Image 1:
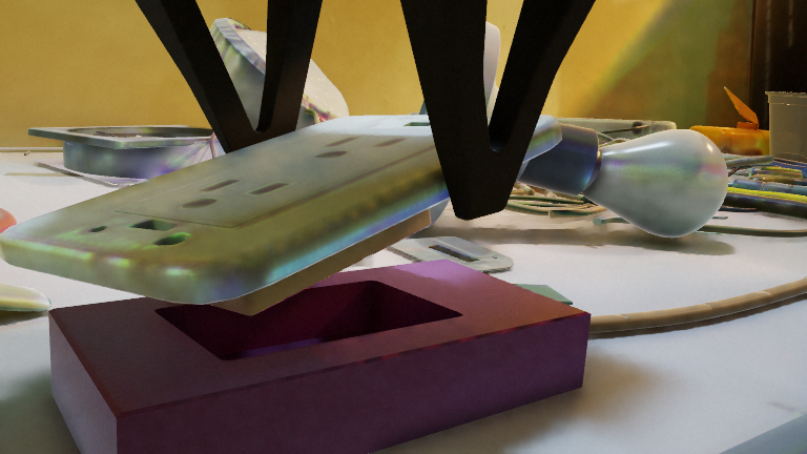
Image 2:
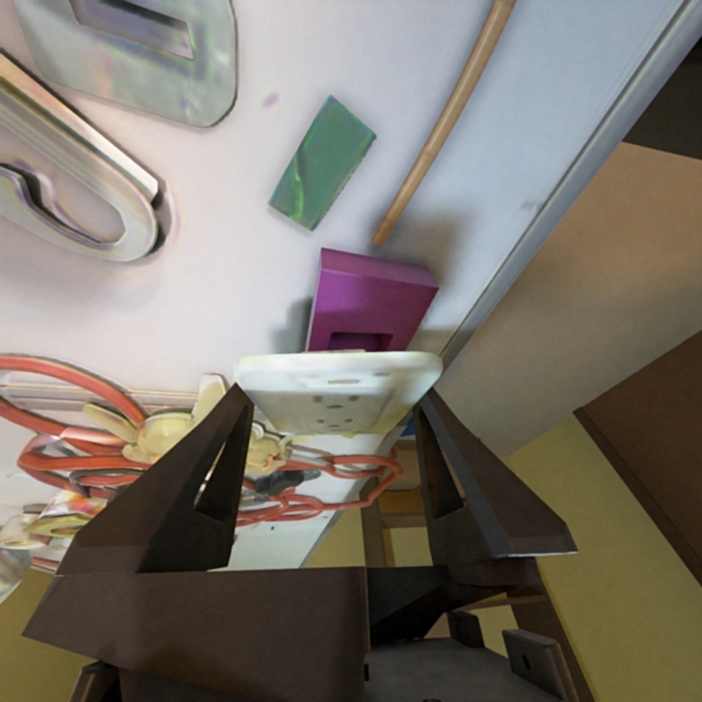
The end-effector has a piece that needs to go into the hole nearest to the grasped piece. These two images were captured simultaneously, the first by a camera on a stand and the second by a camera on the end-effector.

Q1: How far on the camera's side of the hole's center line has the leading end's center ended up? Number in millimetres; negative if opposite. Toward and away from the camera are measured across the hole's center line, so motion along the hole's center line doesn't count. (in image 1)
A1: -12.9
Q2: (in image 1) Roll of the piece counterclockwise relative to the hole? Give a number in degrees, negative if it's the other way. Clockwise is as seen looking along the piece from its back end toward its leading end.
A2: 11.1
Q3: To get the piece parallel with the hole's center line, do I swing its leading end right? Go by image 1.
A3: no
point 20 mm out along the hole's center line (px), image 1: [316, 230]
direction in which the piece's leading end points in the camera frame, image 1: [0.15, 0.93, 0.33]
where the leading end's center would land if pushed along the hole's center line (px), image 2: [332, 361]
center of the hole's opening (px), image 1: [313, 312]
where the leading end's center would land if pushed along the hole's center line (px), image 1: [305, 295]
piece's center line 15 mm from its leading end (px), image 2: [332, 398]
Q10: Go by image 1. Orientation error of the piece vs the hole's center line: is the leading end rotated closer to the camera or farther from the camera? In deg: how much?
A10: 6.4° farther
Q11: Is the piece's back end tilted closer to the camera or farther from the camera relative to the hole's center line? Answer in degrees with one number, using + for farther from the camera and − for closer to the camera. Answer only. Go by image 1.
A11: -6.4
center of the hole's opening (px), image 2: [350, 368]
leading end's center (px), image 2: [332, 374]
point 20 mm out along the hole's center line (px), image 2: [353, 394]
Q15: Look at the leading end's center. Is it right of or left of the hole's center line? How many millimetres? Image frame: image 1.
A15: 2.2 mm left
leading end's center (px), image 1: [306, 259]
